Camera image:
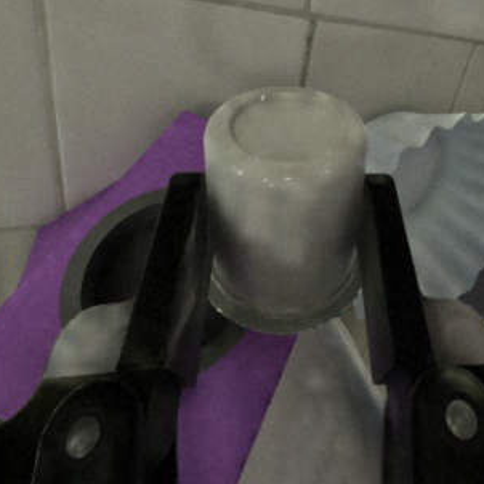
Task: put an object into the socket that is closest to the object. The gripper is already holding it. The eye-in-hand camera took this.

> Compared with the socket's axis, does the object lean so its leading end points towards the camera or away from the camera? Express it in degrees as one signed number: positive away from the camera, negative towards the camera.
-16
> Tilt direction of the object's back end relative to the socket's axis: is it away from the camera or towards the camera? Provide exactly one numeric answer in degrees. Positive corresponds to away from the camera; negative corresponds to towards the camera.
16
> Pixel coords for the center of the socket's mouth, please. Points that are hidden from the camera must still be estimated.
(169, 271)
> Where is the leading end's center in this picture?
(284, 247)
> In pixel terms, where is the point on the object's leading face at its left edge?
(196, 266)
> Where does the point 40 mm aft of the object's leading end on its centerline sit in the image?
(287, 140)
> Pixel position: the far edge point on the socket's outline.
(165, 201)
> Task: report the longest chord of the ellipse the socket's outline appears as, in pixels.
181 px
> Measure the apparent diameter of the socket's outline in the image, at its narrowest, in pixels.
149 px
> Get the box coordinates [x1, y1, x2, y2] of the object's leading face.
[196, 186, 368, 335]
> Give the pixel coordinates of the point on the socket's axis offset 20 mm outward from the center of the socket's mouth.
(157, 250)
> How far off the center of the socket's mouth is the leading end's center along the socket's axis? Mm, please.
19.0 mm
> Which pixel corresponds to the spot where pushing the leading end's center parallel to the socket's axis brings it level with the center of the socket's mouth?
(279, 267)
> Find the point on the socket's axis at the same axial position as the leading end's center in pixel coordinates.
(158, 251)
